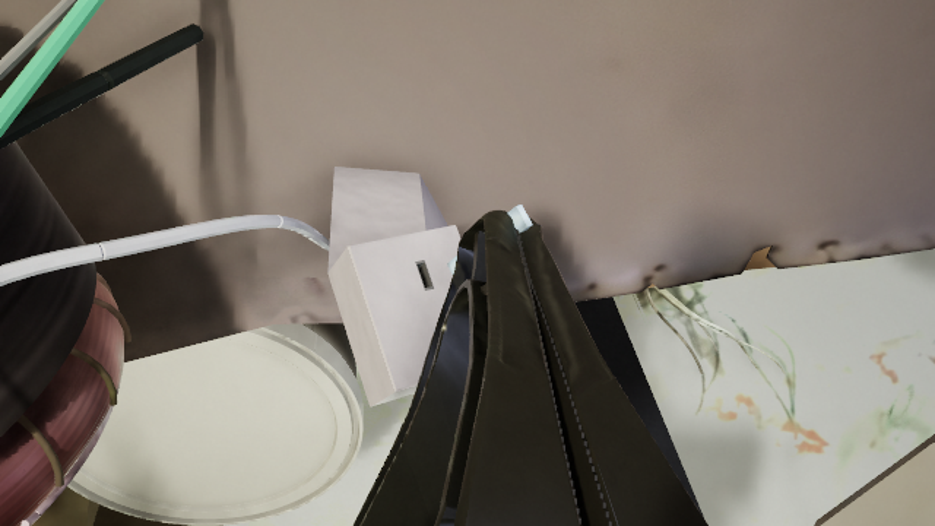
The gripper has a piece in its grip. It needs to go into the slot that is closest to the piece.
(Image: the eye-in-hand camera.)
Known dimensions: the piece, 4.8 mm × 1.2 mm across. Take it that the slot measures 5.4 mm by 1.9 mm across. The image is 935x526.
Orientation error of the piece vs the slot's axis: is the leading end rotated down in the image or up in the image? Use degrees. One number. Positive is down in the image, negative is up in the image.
0
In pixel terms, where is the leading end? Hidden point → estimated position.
[453, 273]
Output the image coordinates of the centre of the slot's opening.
[424, 275]
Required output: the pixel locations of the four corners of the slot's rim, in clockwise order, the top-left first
[416, 264], [424, 262], [432, 286], [424, 288]
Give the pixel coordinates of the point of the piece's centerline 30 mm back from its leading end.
[520, 217]
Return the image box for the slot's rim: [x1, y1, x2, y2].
[416, 262, 432, 288]
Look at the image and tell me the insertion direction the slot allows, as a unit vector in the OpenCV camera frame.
[-0.40, 0.34, 0.85]
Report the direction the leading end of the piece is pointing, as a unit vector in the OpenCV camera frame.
[-0.40, 0.33, 0.85]
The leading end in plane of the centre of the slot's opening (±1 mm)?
No
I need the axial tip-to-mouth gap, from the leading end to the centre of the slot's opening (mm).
3 mm
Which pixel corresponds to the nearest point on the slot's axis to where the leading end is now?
[429, 271]
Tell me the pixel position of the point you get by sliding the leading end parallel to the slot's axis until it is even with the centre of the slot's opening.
[448, 277]
